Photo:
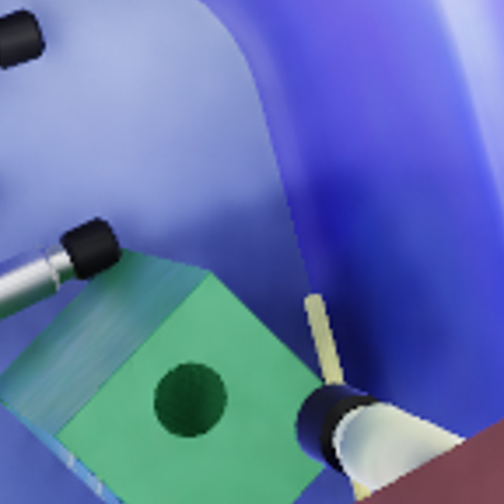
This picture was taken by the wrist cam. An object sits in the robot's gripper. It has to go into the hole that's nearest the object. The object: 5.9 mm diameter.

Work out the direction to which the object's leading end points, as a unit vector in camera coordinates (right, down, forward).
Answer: [-0.54, 0.00, 0.84]
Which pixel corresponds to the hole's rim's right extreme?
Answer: (227, 398)
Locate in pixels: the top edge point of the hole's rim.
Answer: (191, 362)
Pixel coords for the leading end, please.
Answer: (327, 420)
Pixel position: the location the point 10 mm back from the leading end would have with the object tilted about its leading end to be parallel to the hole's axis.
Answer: (365, 436)
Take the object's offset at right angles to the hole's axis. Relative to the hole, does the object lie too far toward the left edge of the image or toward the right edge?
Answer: It lies too far toward the left edge.
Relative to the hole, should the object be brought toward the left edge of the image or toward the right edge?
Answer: It should be brought toward the right edge.
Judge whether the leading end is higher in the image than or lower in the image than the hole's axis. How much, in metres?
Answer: Higher, 0.004 m
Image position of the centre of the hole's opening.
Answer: (190, 399)
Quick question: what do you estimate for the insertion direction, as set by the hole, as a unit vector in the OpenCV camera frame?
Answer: [-0.39, 0.11, 0.91]
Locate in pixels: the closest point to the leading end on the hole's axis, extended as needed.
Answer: (351, 478)
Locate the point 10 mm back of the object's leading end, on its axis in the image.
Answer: (388, 450)
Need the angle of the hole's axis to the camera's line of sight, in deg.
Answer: 14 degrees
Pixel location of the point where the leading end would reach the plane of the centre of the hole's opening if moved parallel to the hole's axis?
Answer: (171, 354)
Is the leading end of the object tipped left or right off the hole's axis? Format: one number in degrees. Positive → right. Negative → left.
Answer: -10
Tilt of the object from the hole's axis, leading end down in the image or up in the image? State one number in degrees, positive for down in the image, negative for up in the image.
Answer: -6
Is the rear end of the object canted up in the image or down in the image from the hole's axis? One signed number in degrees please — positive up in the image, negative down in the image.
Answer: -6
